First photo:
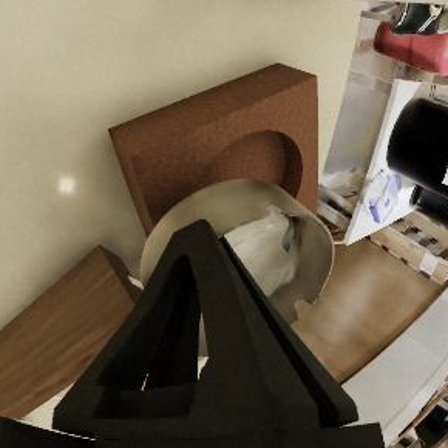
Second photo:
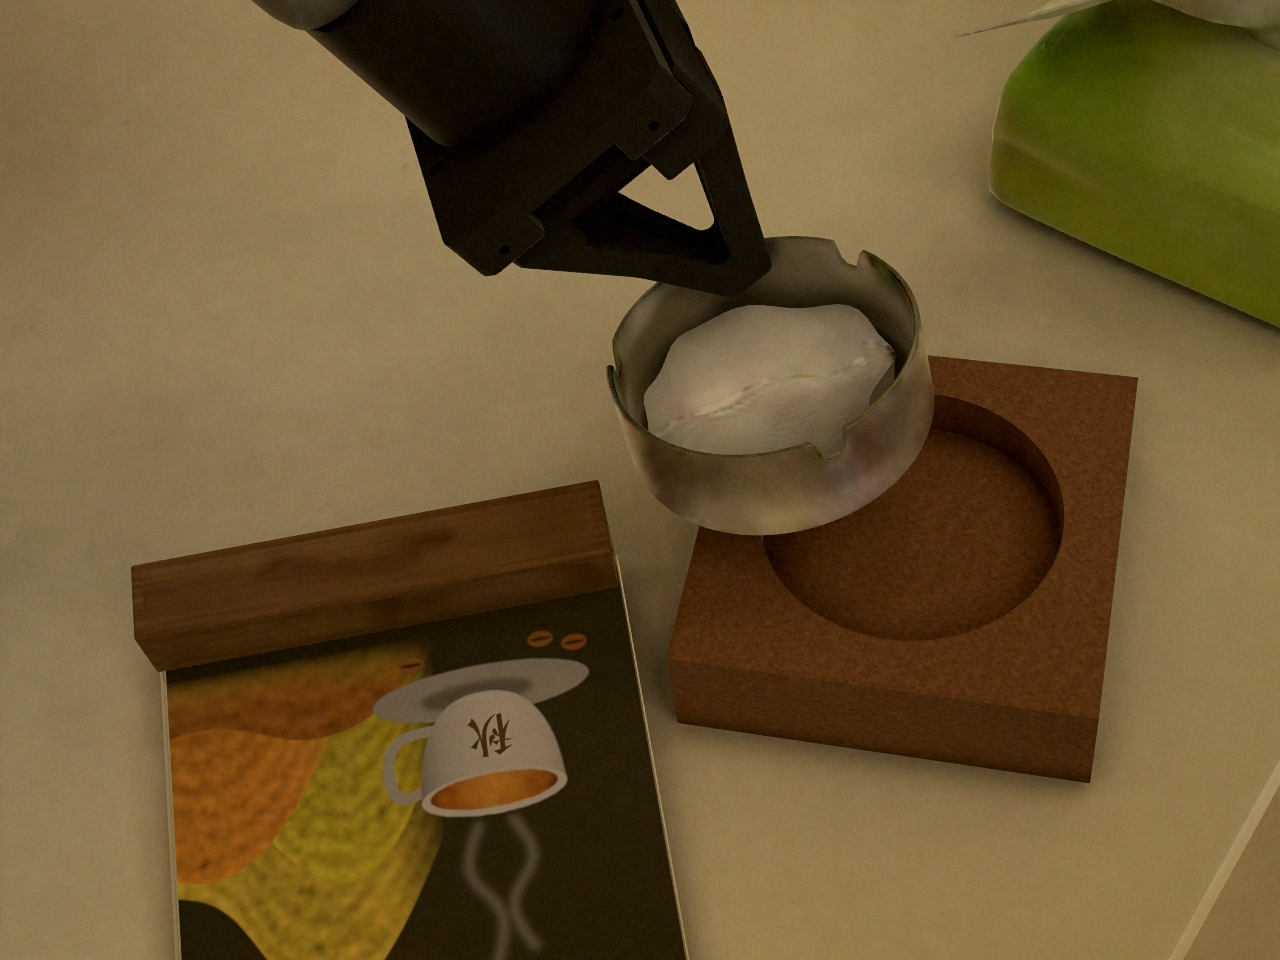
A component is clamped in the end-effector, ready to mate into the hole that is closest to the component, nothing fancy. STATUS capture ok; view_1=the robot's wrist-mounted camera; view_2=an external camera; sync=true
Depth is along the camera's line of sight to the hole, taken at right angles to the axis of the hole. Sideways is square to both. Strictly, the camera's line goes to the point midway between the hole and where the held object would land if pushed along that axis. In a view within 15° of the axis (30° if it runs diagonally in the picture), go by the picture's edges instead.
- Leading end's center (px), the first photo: (224, 253)
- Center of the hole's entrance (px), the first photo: (249, 198)
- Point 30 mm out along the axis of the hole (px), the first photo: (284, 226)
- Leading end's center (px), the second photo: (782, 422)
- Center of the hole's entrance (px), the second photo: (910, 511)
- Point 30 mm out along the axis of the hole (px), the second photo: (909, 445)
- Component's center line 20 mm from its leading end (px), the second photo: (768, 369)
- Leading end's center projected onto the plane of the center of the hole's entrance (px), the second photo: (787, 484)
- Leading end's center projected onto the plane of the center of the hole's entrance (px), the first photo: (195, 222)
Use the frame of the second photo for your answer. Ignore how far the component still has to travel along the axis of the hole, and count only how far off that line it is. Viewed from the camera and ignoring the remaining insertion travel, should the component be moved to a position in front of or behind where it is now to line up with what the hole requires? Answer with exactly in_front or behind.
in_front
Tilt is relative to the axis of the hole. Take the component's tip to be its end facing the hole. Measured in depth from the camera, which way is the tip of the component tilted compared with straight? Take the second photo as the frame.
Toward the camera
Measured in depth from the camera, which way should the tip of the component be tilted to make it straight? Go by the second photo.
Away from the camera
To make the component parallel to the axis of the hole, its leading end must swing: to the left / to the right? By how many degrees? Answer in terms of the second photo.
7 deg left
